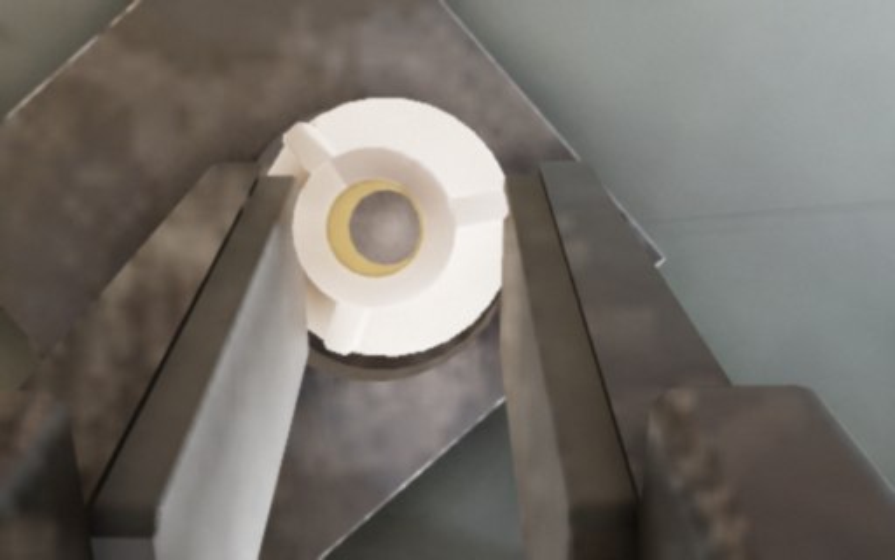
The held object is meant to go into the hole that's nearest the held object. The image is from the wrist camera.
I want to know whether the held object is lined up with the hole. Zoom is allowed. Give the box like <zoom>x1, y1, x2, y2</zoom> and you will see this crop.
<zoom>90, 30, 620, 560</zoom>
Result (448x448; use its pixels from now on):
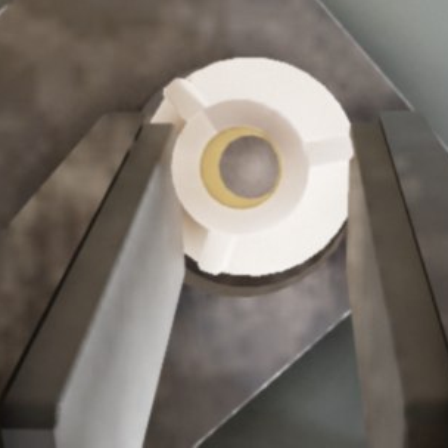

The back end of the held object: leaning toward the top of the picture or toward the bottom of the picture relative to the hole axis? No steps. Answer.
down

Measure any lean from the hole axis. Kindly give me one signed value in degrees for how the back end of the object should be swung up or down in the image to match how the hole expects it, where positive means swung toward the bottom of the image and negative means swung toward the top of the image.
-2°

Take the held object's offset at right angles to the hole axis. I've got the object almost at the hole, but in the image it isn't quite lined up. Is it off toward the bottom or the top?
top

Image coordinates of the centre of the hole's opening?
(240, 178)

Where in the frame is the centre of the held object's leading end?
(251, 167)

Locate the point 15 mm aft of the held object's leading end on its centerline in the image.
(242, 167)

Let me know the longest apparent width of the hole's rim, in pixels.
239 px

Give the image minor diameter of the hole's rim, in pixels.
236 px

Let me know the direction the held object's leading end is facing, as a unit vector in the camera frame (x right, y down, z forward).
[0.00, -0.06, 1.00]

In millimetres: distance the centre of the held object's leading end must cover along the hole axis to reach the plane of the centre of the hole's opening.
Unclear from nearly end-on: probably 0 to 9 mm. A look from the side would help.

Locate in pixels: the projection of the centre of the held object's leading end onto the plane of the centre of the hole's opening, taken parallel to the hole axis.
(253, 168)

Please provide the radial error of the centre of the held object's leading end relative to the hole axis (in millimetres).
1.9 mm
